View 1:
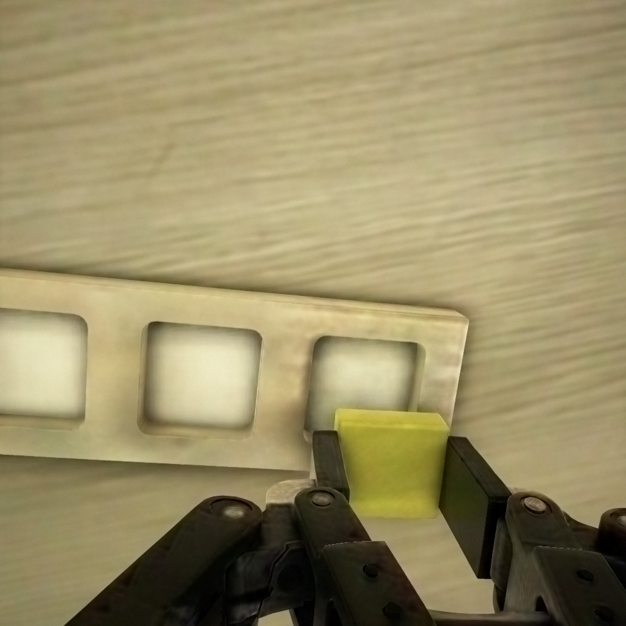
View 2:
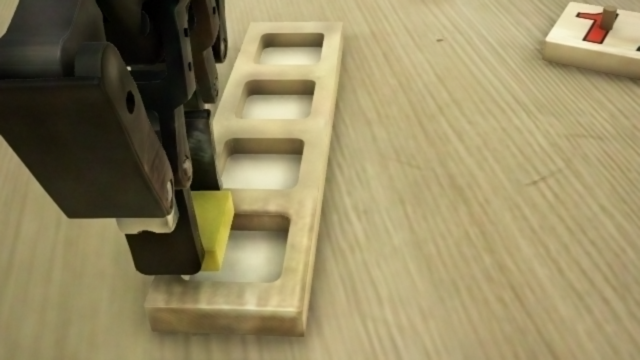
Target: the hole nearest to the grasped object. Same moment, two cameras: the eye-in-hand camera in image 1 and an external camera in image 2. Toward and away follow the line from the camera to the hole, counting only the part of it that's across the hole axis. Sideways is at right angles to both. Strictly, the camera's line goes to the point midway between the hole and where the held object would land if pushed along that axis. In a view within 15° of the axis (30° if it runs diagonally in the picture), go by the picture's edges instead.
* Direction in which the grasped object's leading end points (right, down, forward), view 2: [0.06, 0.80, 0.60]
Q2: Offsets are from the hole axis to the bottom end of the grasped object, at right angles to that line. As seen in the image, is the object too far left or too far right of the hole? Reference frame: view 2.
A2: Too far left
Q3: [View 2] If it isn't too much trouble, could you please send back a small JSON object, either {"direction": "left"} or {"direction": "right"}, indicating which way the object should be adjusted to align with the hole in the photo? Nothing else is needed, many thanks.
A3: {"direction": "right"}
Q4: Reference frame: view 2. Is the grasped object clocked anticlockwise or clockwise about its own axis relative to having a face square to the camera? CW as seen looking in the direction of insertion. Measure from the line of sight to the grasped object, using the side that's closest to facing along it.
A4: Clockwise
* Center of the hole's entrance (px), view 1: [364, 394]
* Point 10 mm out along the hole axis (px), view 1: [370, 406]
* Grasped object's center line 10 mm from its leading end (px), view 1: [389, 471]
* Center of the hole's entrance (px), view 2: [237, 245]
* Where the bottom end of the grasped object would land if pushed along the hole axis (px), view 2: [191, 256]
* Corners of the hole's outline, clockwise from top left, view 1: [314, 333], [428, 343], [411, 451], [301, 444]
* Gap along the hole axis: 7.8 mm
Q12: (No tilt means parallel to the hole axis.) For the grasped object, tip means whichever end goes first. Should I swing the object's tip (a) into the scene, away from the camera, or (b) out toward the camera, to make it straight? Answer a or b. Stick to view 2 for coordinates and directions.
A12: a
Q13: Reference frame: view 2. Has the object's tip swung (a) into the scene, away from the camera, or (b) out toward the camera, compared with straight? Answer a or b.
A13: b
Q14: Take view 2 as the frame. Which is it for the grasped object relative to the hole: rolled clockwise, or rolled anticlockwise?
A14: Anticlockwise
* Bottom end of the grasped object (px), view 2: [187, 241]
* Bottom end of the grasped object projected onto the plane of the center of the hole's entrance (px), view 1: [377, 443]
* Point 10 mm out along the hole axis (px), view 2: [234, 225]
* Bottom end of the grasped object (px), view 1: [382, 455]
